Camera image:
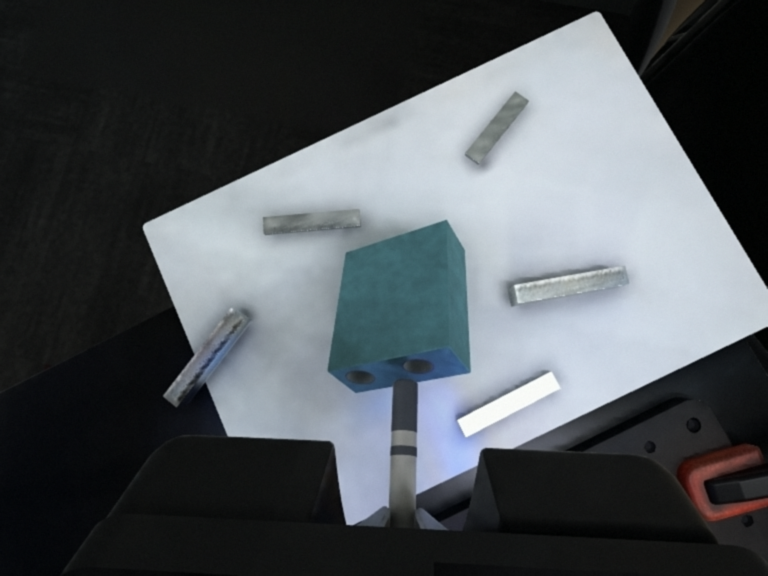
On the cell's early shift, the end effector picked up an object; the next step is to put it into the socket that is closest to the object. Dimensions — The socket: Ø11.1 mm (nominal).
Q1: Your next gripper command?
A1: Tilt the object's back end 10 degrees to the near side, pivoting on its leading end. Shift the object 0.0046 m right. Then push it straight in.
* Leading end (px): [405, 381]
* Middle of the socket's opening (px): [418, 366]
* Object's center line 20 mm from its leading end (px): [403, 438]
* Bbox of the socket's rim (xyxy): [403, 359, 433, 373]
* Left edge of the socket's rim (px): [403, 365]
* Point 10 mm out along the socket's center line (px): [417, 391]
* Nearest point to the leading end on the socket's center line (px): [417, 382]
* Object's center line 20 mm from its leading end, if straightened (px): [403, 435]
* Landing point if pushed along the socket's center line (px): [406, 365]
